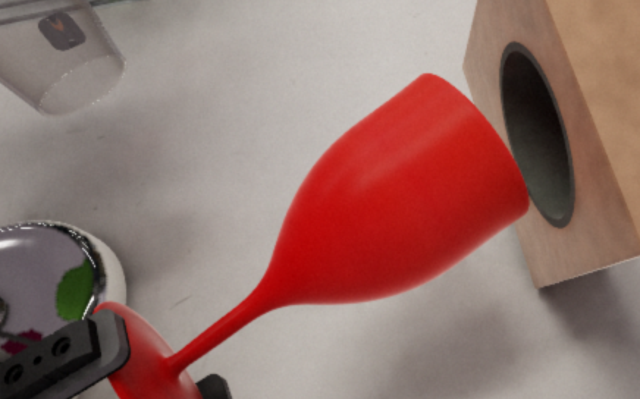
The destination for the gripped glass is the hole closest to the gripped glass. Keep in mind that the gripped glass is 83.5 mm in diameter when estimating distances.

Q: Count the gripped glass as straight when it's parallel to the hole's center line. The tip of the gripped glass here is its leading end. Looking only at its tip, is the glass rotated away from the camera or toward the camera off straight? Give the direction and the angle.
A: Away from the camera, 7°
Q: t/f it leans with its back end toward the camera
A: true
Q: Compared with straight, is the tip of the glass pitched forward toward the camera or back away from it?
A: The tip is pitched back away from the camera.
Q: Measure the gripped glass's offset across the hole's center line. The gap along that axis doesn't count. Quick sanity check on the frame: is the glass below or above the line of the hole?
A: Above
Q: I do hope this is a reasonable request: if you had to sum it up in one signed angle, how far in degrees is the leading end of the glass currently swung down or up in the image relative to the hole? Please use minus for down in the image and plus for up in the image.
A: +21°
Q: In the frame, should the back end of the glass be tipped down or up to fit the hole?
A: up
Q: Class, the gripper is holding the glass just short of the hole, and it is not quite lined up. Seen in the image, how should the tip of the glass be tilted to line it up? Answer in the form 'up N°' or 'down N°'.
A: down 21°
